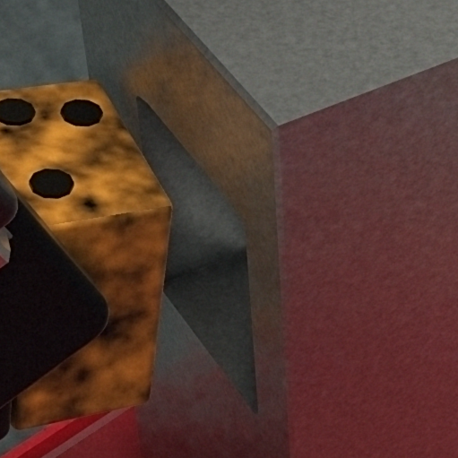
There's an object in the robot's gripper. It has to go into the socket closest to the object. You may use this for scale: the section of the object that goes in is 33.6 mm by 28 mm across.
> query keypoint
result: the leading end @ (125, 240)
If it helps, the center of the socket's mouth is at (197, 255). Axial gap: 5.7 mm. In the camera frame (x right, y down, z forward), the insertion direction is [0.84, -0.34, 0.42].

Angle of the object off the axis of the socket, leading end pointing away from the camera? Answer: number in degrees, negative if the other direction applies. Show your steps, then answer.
If it were straight, the object would be seen about 75° from end-on
It's seen about 72° from end-on
Its back end leans 75 - 72 = 3° nearer to the camera, so its leading end points further from the camera
Answer: 3

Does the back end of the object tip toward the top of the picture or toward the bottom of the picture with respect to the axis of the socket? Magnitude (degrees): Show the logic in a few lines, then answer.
Leading end at (125, 240)
10 mm back along its center line: (50, 253)
If it were straight, that would be at (53, 269)
The difference has a component of 15.9 px toward the top of the picture
At about 7.91 px/mm, that's 15.9 / 7.91 = 2.0 mm
Its back end leans asin(2.0 / 10) = 12° that way, so its leading end points toward the bottom of the picture
Answer: up, 12°

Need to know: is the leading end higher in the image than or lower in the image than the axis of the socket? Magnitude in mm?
higher, 5.1 mm

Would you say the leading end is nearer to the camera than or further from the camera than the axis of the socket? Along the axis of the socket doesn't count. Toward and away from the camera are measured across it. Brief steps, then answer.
Leading end at (125, 240), socket at (197, 255)
Gap along the axis ≈ 5.7 mm
Pushed straight in, it lands at (165, 224)
Its miss has a component of 17.9 px further from the camera
Scale that way ≈ 2.25 px/mm
Offset = 17.9 / 2.25 = 8.0 mm
Answer: further

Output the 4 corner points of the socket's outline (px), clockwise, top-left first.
(134, 88), (244, 219), (258, 419), (158, 285)

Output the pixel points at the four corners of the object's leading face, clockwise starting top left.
(99, 75), (176, 204), (152, 406), (82, 271)

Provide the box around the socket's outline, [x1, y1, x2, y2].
[134, 88, 258, 419]

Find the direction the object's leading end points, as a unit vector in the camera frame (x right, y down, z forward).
[0.87, -0.14, 0.47]
